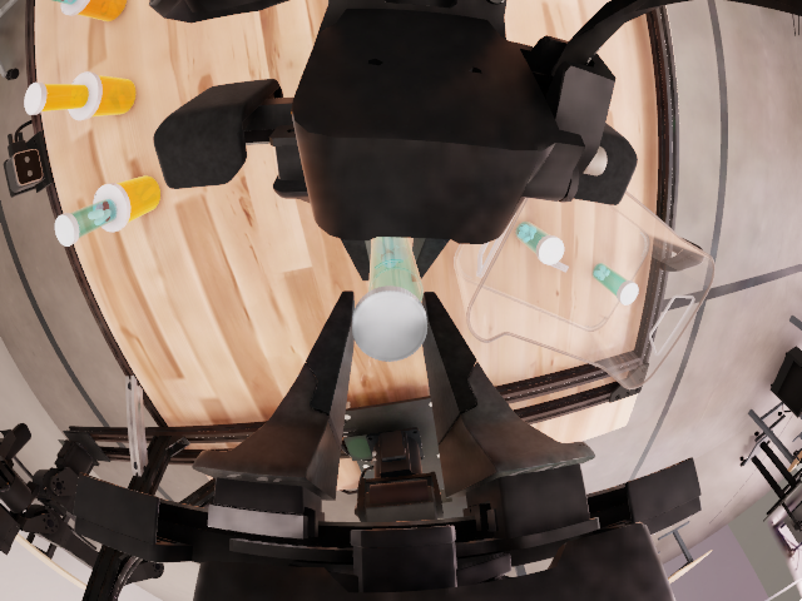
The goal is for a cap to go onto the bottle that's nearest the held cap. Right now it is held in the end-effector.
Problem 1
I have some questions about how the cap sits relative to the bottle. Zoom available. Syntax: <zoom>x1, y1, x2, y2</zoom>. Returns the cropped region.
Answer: <zoom>320, 220, 470, 370</zoom>
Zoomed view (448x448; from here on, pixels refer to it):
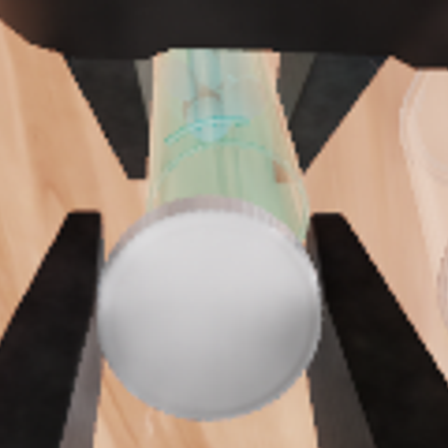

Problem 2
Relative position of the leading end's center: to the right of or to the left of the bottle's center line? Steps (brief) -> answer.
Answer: Leading end at (207, 300), bottle at (227, 217)
Gap along the axis ≈ 22.4 mm
Pushed straight on, it lands at (200, 218)
Its miss has a component of 27.1 px left
Scale that way ≈ 7.24 px/mm
Offset = 27.1 / 7.24 = 3.7 mm
Answer: Left

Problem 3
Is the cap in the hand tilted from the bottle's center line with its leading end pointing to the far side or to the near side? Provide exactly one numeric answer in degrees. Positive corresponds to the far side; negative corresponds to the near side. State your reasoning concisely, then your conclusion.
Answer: If it were straight, the cap would be seen about 30° from end-on
It's seen about 20° from end-on
Its back end leans 30 - 20 = 10° to the near side, so its leading end points to the far side
Answer: +10

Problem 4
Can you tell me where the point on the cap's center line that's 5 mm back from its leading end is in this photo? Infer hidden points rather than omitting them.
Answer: (209, 315)

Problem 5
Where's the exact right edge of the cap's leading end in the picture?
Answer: (317, 288)

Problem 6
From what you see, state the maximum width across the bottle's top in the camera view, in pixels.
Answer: 165

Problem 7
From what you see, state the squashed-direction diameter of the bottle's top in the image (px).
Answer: 146

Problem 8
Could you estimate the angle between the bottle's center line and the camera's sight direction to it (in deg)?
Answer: 26

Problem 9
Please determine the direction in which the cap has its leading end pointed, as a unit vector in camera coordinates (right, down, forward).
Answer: [-0.06, -0.29, 0.96]

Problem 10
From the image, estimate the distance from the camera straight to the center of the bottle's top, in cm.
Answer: 14.5 cm

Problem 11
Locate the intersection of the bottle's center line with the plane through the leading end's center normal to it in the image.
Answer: (239, 299)

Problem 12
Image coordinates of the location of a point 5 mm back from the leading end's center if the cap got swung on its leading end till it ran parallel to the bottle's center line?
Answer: (209, 322)
